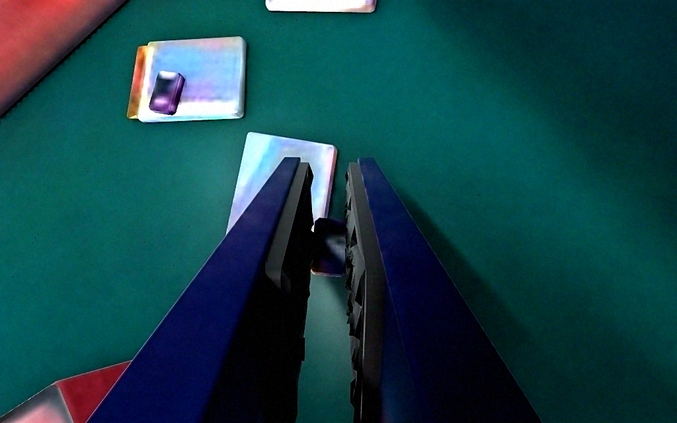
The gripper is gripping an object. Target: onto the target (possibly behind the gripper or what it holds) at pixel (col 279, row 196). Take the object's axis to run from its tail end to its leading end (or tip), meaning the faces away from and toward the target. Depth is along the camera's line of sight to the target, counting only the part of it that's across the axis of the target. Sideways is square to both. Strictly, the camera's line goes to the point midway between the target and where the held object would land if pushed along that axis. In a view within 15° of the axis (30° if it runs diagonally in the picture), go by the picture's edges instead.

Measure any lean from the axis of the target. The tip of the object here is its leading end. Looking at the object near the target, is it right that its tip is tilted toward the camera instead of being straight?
No
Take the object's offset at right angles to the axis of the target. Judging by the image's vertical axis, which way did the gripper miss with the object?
Down
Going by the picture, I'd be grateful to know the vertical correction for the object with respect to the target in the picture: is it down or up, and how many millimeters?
Up, 5.1 mm
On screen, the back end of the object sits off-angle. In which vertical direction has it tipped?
Up
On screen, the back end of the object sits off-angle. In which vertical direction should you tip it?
Down
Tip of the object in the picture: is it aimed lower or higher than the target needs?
lower
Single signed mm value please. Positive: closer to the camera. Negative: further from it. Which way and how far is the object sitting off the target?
24.2
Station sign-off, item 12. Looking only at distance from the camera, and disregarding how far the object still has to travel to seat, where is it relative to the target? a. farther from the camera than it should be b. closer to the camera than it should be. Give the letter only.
b
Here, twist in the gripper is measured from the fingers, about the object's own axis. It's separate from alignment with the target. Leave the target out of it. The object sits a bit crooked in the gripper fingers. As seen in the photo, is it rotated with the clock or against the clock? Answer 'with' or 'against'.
with
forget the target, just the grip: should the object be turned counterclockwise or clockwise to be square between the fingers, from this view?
counterclockwise
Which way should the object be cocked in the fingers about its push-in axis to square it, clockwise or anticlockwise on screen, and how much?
anticlockwise, 6°
